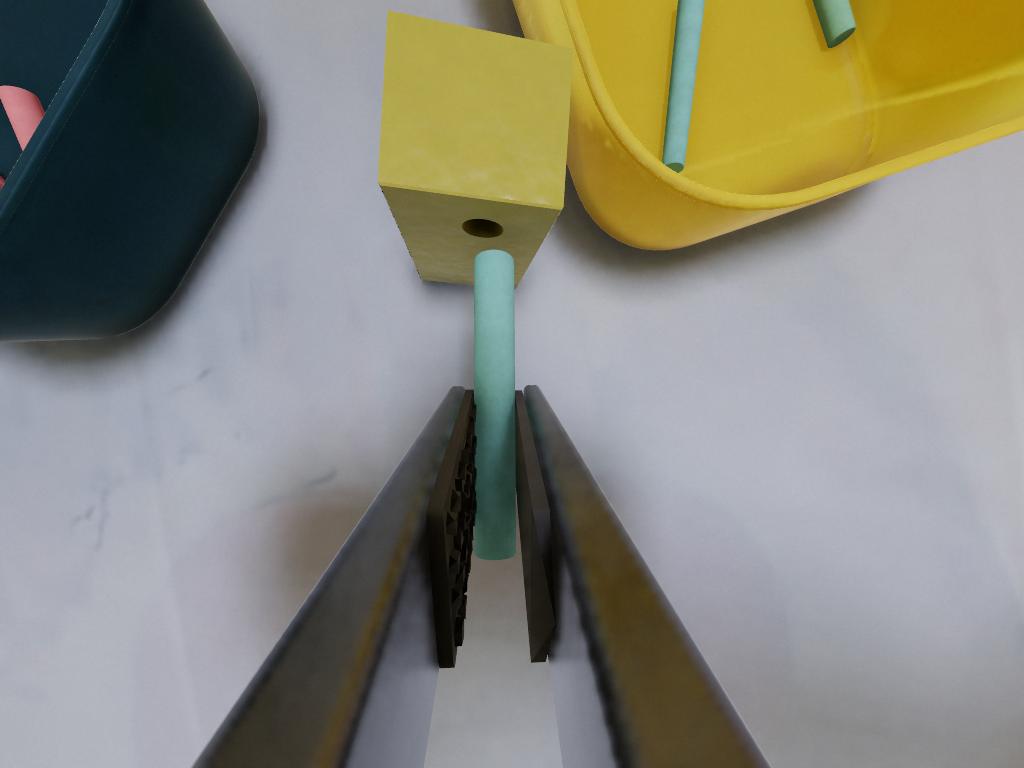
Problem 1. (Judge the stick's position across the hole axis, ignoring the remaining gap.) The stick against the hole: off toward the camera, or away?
toward the camera
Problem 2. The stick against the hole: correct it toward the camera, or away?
away
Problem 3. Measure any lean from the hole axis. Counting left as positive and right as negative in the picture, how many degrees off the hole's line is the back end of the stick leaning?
-3°
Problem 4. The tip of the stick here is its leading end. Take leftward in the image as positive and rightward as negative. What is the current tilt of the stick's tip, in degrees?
3°
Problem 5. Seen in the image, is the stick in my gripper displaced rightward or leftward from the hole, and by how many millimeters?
Rightward, 3.6 mm
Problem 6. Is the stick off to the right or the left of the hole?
It's off to the right.
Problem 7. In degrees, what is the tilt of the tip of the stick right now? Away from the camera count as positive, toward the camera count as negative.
+13°
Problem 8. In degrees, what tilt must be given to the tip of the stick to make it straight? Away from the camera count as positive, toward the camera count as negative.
-13°
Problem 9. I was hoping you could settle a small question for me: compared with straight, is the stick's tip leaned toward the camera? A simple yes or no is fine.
No
